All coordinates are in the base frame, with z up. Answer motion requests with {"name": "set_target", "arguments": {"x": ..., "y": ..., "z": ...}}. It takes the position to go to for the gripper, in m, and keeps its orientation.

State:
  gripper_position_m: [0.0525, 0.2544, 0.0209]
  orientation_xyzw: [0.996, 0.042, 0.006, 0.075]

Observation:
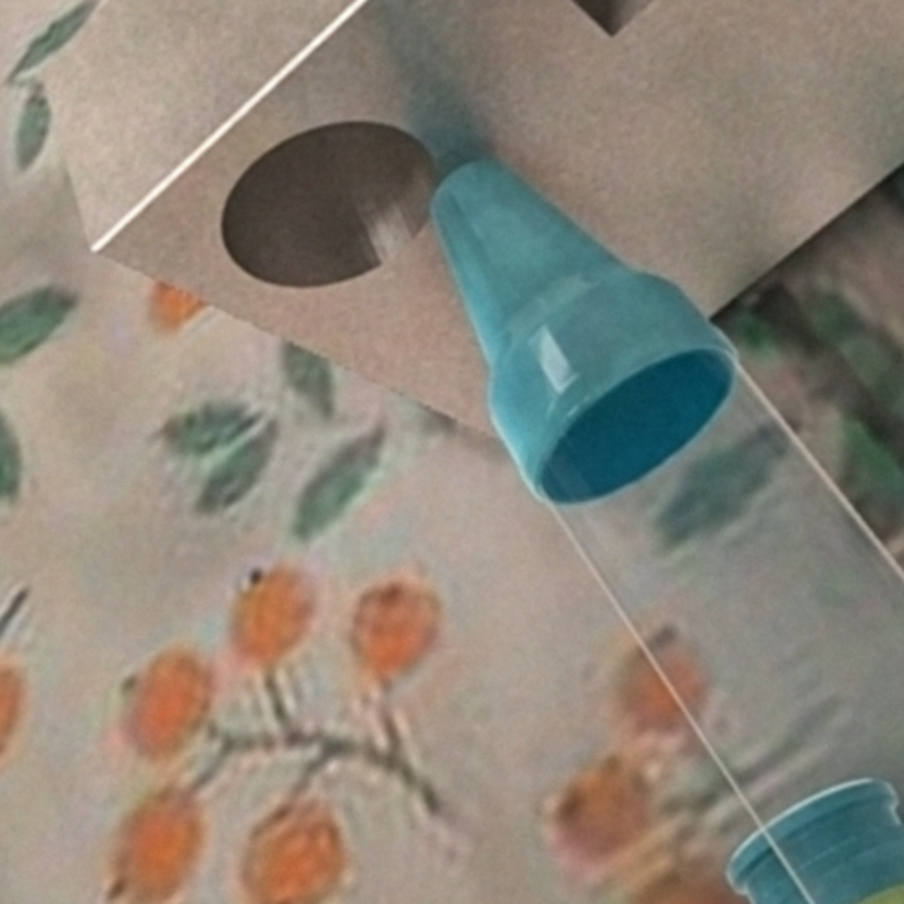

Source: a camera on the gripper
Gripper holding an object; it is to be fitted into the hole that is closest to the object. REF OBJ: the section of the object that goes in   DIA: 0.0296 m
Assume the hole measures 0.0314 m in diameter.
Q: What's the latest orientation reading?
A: [0.996, 0.042, 0.006, 0.075]
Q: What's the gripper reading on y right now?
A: 0.2544
